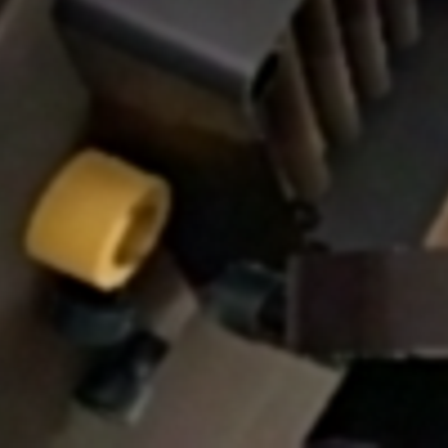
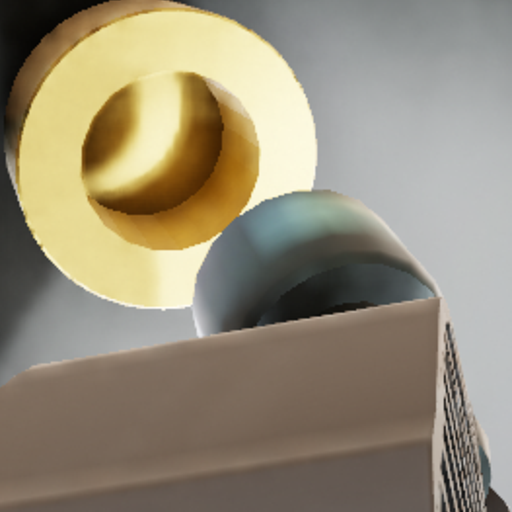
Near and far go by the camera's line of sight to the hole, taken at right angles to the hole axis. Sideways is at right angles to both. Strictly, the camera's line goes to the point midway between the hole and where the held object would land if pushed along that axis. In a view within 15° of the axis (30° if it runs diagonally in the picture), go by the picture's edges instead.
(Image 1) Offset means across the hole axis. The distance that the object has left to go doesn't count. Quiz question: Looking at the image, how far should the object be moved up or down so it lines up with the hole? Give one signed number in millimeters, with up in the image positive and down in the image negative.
+4 mm
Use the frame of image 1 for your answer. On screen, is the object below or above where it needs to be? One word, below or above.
below
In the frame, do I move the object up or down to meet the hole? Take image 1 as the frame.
up
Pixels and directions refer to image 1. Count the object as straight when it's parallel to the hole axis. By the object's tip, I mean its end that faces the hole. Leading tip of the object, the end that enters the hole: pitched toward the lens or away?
Away
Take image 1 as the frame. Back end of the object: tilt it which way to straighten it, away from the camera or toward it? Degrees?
Away from the camera, 12.3°
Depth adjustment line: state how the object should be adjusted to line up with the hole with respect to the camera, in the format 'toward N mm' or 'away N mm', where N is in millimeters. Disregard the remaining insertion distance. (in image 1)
away 7 mm
